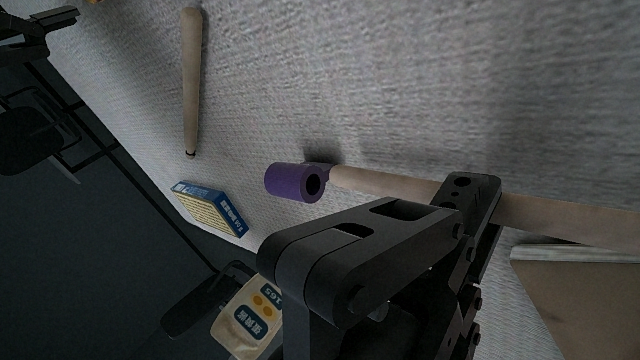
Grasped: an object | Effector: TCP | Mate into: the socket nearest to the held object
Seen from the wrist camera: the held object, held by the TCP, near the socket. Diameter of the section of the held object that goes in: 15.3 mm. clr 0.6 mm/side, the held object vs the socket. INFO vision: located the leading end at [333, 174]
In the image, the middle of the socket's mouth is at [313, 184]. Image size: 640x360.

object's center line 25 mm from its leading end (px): [362, 179]
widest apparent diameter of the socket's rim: 22 px
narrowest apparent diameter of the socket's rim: 15 px
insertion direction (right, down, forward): [-0.75, -0.11, 0.66]
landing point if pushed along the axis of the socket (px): [312, 171]
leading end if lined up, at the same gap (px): [334, 187]

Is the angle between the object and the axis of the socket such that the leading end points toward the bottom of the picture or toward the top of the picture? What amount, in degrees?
3 degrees up

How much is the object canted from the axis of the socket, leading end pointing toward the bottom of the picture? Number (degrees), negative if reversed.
-3

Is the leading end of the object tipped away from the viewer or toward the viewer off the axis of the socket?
away

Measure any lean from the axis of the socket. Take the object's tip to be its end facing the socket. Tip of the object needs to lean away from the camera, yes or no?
No

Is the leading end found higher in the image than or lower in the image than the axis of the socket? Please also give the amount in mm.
9.4 mm higher

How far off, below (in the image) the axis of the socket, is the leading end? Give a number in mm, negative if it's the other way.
-9.4

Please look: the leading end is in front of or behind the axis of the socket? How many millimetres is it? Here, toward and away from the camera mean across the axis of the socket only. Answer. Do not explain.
2.4 mm in front

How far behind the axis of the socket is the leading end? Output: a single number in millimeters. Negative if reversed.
-2.4
